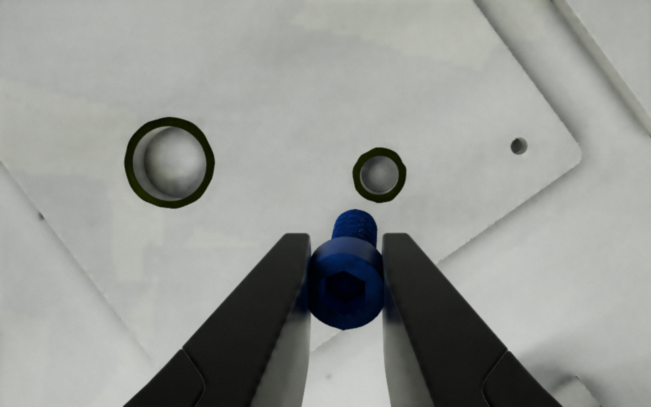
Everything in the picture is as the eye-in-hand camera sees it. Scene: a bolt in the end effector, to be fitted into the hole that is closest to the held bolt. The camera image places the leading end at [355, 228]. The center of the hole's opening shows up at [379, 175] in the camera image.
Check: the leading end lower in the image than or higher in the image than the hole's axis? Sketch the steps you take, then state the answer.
Leading end at [355, 228], hole at [379, 175]
Gap along the axis ≈ 26.5 mm
Pushed straight in, it lands at [361, 212]
Its miss has a component of 36.9 px down in the image
Scale that way ≈ 4.34 px/mm
Offset = 36.9 / 4.34 = 8.5 mm
=> lower
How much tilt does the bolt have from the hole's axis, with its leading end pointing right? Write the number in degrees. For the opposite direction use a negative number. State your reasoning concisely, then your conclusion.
Leading end at [355, 228]
20 mm back along its center line: [348, 271]
If it were straight, that would be at [349, 245]
The difference has a component of 1.5 px left
At about 6.13 px/mm, that's 1.5 / 6.13 = 0.2 mm
Its tail end leans asin(0.2 / 20) = 1° that way, so its leading end points right
=> 1
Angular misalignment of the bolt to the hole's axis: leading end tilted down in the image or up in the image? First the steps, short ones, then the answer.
Leading end at [355, 228]
20 mm back along its center line: [348, 271]
If it were straight, that would be at [349, 245]
The difference has a component of 25.9 px down in the image
At about 6.05 px/mm, that's 25.9 / 6.05 = 4.3 mm
Its tail end leans asin(4.3 / 20) = 12° that way, so its leading end points up in the image
=> up
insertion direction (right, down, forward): [0.10, -0.10, 0.99]
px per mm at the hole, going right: 4.4
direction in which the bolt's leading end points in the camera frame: [0.10, -0.32, 0.94]
